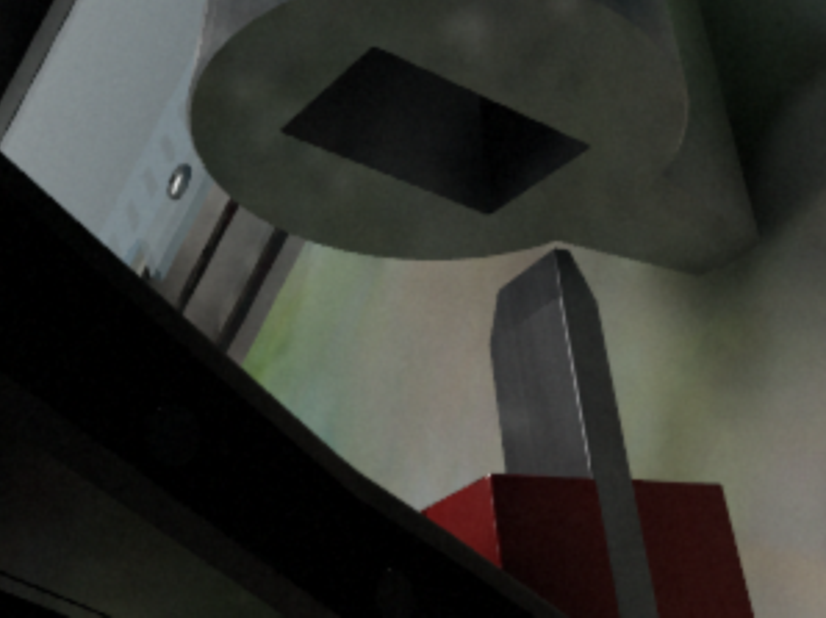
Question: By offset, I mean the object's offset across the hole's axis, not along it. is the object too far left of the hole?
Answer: no
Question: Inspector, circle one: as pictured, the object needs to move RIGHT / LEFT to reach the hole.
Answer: Left
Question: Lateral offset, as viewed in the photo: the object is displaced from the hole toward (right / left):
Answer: Right
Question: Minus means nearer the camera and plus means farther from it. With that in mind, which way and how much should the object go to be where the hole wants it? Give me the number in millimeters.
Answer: -5.5 mm
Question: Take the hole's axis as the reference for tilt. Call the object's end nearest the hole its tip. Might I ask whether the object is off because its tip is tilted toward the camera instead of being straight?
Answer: Yes
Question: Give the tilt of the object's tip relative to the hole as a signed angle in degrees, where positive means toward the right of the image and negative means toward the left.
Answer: -4°
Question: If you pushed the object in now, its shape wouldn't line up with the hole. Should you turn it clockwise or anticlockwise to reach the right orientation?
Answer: Turn it clockwise.
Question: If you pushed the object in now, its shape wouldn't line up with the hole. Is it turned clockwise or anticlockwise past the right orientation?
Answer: It's turned anticlockwise past it.
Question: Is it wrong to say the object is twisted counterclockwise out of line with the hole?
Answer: No
